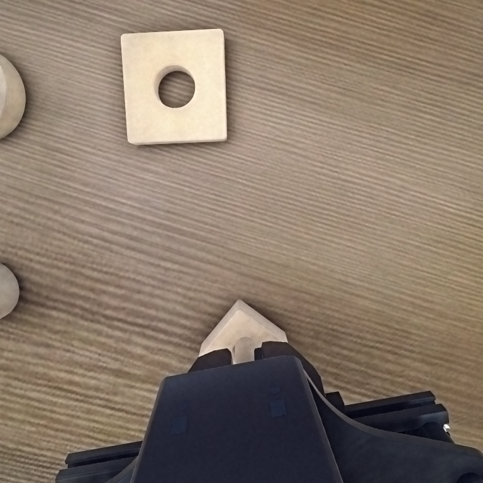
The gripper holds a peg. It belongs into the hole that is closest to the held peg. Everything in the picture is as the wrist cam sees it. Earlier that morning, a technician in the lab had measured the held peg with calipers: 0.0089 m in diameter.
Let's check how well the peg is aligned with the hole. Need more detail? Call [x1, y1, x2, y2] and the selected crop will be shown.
[190, 290, 290, 390]
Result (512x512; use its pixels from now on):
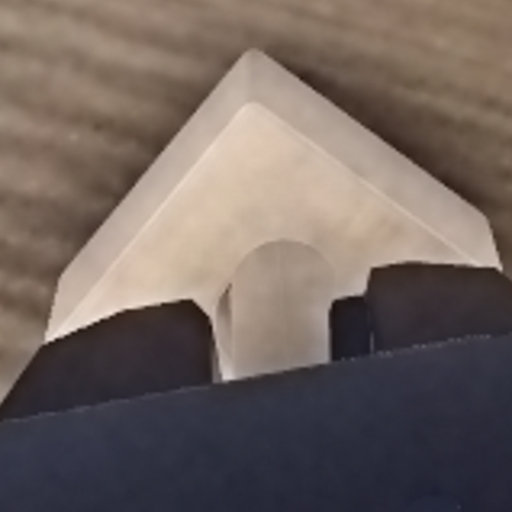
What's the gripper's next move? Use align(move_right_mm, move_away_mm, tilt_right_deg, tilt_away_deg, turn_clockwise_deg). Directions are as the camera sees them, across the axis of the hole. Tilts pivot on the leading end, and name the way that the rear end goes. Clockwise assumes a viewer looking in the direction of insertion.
align(-1.3, 7.1, -2, -3, 0)
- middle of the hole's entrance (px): (269, 324)
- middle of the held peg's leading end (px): (283, 286)
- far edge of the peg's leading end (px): (284, 336)
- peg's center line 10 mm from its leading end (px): (288, 343)
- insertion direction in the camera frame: [0.00, -0.14, 0.99]
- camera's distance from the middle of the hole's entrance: 19.5 cm
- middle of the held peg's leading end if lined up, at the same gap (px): (270, 368)
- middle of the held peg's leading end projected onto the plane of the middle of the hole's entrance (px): (282, 246)
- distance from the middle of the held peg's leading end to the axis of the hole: 7.2 mm
